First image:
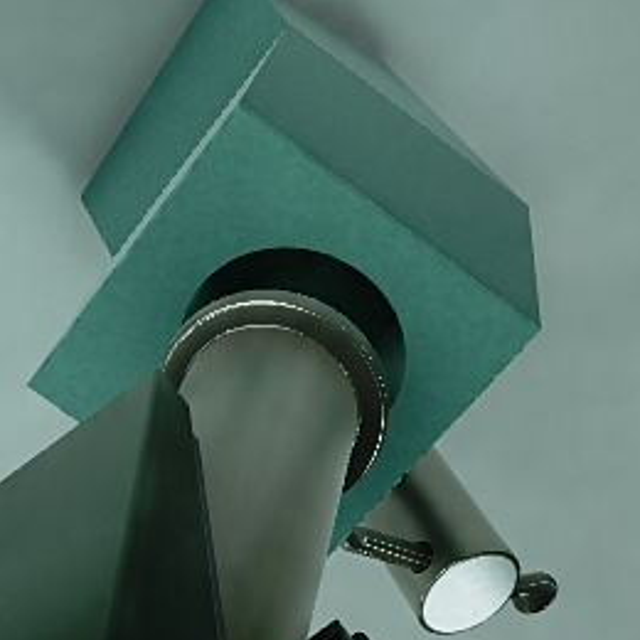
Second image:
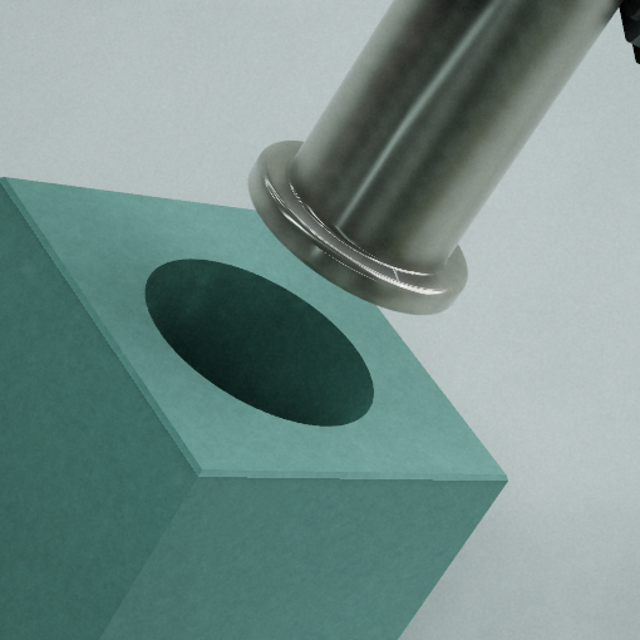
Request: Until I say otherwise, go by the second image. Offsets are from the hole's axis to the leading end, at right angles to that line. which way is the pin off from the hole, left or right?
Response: right
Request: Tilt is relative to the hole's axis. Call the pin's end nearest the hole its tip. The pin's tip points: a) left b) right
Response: a
